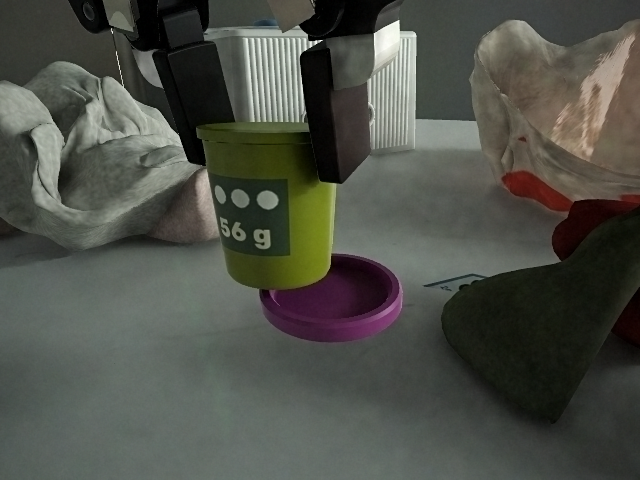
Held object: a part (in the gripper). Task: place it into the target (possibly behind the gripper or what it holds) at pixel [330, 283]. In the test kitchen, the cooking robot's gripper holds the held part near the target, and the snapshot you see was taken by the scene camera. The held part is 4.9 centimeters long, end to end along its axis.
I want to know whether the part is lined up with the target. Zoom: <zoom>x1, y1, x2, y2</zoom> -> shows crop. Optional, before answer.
<zoom>100, 0, 430, 330</zoom>
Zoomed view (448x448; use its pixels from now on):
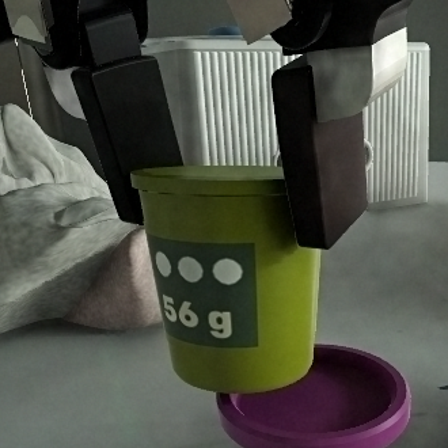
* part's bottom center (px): (243, 363)
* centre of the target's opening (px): (312, 384)
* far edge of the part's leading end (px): (245, 338)
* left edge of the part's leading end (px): (172, 364)
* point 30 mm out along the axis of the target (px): (311, 274)
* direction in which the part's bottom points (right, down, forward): [-0.01, 0.94, 0.33]
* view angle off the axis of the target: 60.1°
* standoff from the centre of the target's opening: 4 mm
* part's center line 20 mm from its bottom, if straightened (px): (238, 293)

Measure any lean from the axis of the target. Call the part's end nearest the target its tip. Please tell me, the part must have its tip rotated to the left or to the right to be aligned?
To the right.

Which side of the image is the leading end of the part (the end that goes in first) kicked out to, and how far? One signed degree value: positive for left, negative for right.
1.8°

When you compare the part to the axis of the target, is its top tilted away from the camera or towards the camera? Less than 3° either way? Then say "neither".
away

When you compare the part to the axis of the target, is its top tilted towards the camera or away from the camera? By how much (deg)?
4.4° away

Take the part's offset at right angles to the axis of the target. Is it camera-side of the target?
No.

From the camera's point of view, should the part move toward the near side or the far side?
Toward the near side.
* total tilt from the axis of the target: 4.7°
